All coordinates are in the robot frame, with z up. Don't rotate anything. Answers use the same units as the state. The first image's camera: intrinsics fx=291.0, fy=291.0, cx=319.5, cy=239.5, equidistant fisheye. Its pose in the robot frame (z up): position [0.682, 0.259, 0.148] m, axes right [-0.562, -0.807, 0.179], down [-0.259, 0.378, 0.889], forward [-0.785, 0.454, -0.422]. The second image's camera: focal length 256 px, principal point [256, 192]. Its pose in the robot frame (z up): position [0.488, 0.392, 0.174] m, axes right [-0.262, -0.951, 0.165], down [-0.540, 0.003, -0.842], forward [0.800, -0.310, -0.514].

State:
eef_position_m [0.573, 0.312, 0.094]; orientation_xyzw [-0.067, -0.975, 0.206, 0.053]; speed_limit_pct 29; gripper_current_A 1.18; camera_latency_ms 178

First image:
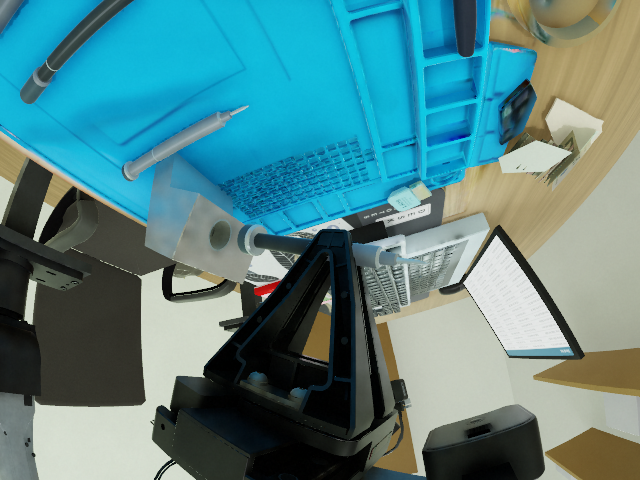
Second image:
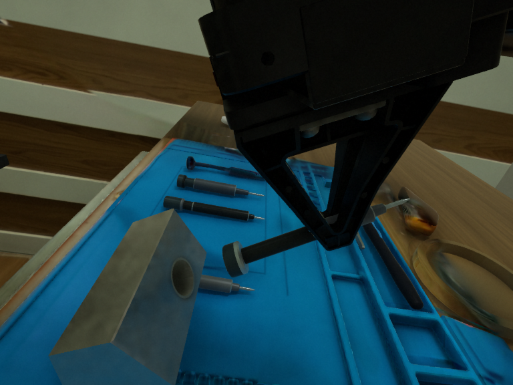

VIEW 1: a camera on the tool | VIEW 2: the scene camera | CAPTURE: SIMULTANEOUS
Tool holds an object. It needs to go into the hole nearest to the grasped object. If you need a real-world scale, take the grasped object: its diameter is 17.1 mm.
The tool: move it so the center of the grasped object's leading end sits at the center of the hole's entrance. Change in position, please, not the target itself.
[0.002, 0.022, -0.011]
